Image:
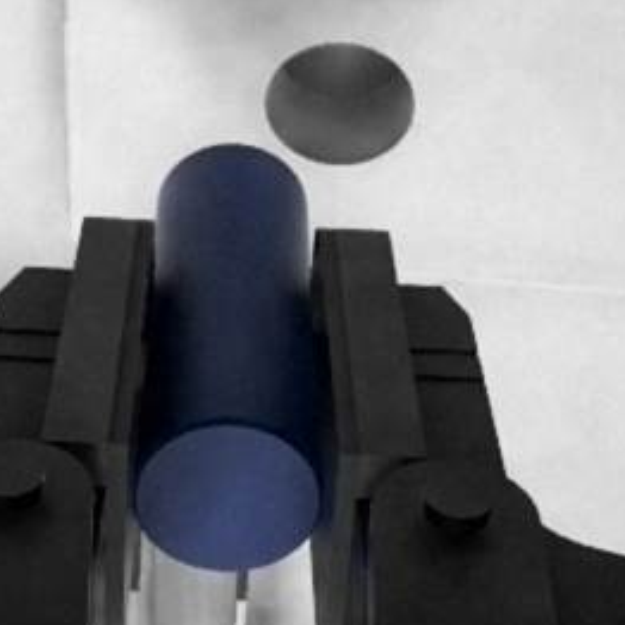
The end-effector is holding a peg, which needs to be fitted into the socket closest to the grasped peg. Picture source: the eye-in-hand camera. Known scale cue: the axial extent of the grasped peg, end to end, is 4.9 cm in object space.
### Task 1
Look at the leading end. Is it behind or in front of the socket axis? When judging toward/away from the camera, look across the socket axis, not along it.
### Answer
behind
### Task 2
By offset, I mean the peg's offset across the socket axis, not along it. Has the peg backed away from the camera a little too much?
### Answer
Yes
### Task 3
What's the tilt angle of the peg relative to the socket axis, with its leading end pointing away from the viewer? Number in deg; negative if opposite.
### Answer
9
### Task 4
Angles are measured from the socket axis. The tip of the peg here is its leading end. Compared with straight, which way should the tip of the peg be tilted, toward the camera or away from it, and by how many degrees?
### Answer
Toward the camera, 9°
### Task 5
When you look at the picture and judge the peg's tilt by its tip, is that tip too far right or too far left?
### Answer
The tip is too far left.
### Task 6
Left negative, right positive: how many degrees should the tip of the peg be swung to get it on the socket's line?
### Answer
3°
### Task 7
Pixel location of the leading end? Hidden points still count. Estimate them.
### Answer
[231, 208]
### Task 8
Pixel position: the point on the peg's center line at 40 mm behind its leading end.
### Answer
[228, 434]
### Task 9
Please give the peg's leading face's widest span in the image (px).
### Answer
150 px
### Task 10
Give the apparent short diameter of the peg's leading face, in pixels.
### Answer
130 px
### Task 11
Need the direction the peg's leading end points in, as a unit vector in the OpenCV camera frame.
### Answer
[0.01, -0.46, 0.89]
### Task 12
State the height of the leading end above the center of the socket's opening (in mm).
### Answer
16.4 mm
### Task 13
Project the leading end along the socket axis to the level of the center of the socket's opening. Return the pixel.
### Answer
[242, 119]
